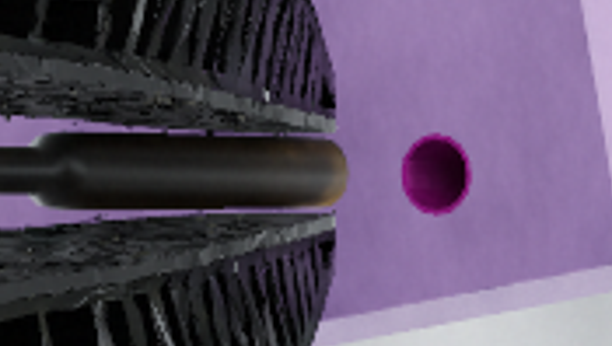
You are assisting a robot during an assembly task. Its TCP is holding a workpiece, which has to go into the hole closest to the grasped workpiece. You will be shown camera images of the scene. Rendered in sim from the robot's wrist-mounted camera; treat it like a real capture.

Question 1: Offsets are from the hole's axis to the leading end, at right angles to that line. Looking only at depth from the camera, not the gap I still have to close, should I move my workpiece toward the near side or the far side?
Toward the far side.

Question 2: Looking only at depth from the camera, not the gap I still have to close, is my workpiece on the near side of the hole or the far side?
It's on the near side.

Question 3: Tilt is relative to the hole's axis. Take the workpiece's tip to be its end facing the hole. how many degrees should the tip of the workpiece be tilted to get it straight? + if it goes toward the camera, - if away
-13°
